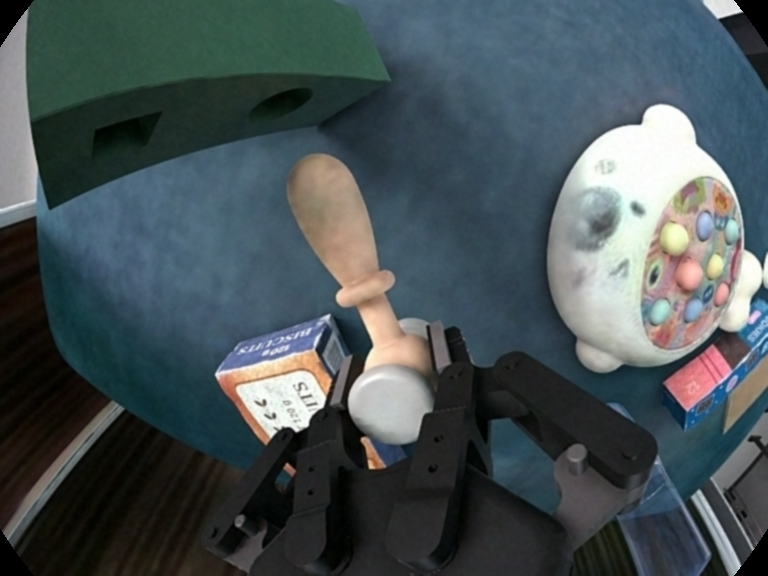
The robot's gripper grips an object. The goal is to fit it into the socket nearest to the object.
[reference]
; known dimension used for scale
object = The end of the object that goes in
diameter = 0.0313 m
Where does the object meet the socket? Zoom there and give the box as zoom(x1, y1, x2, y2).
zoom(210, 40, 600, 430)
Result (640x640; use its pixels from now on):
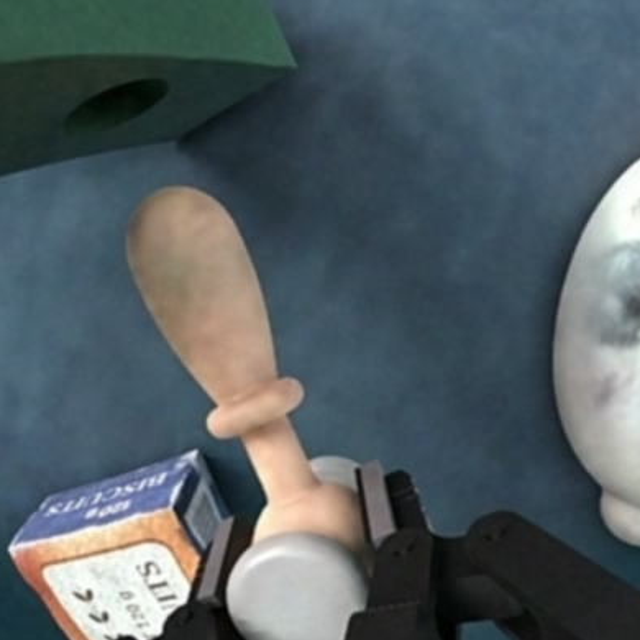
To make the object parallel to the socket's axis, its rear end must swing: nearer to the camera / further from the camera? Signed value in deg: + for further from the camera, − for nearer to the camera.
+13.8
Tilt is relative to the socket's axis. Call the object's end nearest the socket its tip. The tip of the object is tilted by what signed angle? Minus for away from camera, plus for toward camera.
-13.8°
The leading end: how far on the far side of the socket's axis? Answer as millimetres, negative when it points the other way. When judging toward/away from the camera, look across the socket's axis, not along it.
+4.2
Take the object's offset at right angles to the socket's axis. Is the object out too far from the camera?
Yes
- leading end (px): (159, 193)
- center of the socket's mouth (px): (114, 108)
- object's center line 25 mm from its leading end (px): (193, 270)
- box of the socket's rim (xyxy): [59, 78, 169, 136]
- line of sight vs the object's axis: 67.6°
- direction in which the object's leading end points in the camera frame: [-0.41, -0.91, -0.09]
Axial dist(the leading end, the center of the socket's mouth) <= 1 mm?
no
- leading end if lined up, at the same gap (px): (151, 195)
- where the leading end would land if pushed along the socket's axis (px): (124, 109)
